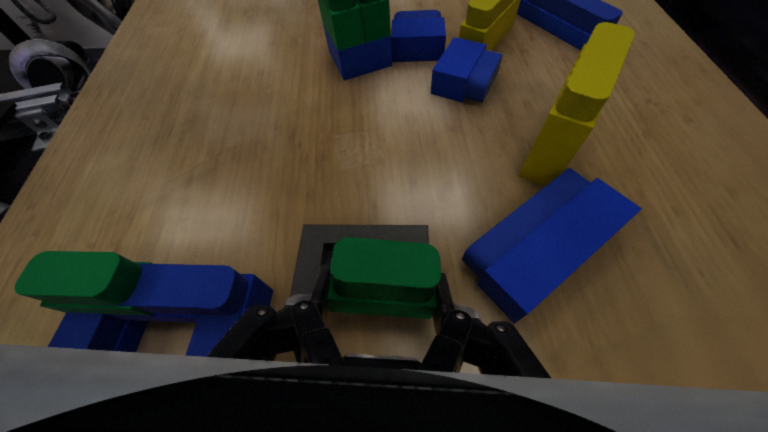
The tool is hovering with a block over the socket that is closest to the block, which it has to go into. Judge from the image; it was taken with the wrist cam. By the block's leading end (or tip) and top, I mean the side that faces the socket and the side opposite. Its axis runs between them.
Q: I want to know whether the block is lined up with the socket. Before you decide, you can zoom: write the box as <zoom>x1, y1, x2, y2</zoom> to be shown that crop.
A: <zoom>230, 172, 490, 432</zoom>
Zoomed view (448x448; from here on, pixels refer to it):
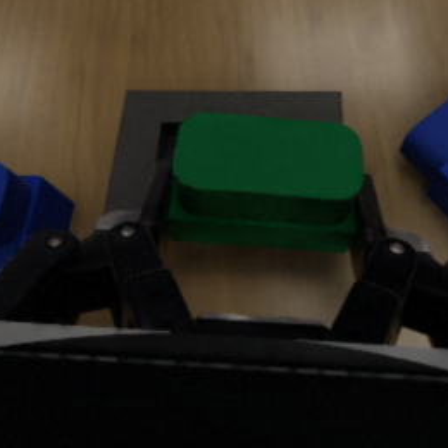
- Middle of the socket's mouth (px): x=233, y=159
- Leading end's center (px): x=261, y=206
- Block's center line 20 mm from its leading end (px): x=265, y=181
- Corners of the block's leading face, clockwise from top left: x=182, y=162, x=343, y=175, x=346, y=253, x=169, y=240
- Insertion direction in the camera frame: [0.06, 0.50, 0.87]
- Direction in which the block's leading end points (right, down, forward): [-0.07, 0.61, 0.79]
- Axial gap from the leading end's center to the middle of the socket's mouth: 8 mm
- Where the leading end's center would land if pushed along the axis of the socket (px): x=262, y=212
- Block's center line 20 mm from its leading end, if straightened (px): x=257, y=189
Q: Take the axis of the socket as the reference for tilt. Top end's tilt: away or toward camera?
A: away
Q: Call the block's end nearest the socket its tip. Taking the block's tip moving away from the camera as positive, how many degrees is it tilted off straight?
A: -5°
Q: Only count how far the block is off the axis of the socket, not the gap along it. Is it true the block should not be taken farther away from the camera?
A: No
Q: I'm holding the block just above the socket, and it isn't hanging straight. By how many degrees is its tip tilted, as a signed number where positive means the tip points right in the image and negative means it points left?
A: -10°
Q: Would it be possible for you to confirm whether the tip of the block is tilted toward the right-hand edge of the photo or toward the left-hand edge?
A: It is tilted toward the left-hand edge.
